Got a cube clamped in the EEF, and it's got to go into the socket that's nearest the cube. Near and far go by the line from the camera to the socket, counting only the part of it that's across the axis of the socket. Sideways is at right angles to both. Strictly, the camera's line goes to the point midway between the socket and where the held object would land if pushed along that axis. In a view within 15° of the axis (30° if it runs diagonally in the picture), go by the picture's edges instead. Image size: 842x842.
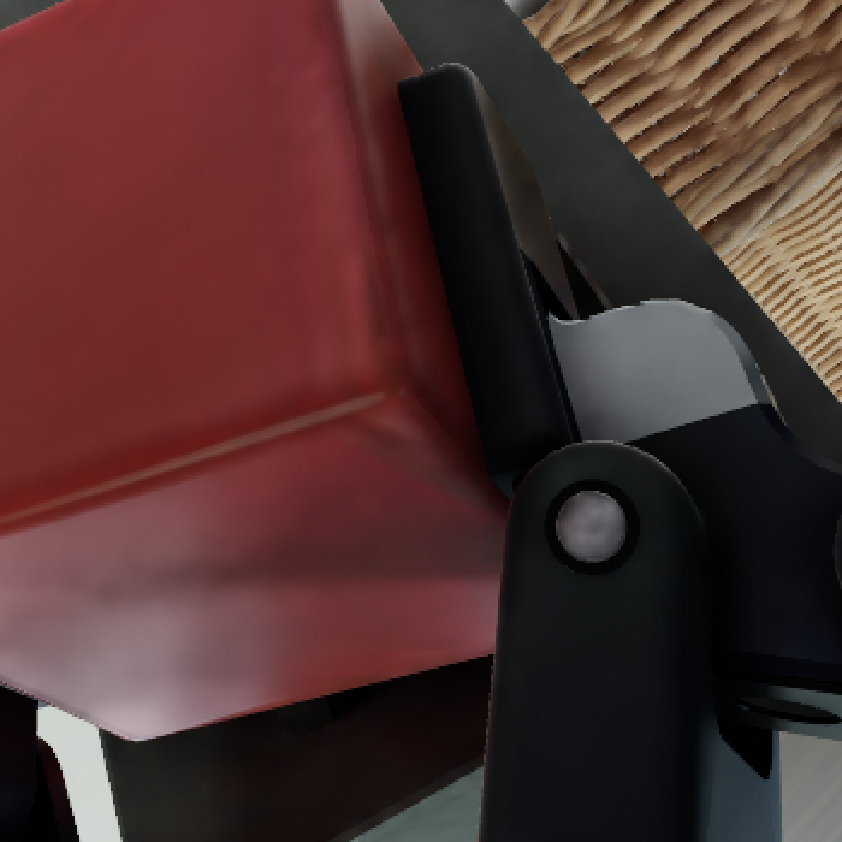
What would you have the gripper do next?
Turn the cube 15° counterclockwise, as seen from its tail end. Move the cube 8.6 mm right. Then push it straight in.

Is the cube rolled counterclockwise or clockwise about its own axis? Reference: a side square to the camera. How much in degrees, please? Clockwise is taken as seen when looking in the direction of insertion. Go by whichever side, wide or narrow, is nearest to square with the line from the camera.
35° clockwise
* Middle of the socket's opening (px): (403, 406)
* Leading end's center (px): (326, 441)
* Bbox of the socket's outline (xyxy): [159, 138, 741, 746]
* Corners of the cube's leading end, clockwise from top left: (124, 315), (493, 178), (622, 627), (130, 749)
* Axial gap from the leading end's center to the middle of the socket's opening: 6.8 mm
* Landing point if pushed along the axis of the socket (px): (352, 466)
